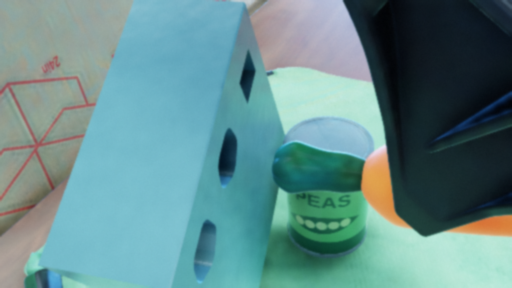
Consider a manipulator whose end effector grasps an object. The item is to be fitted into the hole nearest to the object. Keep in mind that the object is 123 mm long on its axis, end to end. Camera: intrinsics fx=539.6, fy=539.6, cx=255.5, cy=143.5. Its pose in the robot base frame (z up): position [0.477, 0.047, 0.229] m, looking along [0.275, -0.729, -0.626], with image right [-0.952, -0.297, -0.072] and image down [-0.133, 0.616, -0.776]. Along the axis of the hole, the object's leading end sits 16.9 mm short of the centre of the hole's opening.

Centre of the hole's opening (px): (228, 157)
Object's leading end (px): (274, 165)
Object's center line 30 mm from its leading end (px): (364, 174)
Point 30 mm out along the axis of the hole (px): (313, 167)
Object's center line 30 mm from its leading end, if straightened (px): (364, 176)
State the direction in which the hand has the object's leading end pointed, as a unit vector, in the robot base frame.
[1.00, 0.01, -0.05]
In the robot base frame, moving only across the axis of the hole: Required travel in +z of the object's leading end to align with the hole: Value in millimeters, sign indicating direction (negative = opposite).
0.2
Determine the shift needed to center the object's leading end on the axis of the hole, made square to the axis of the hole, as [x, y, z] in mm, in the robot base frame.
[0.0, -0.7, 0.2]
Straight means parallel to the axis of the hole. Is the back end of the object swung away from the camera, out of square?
No
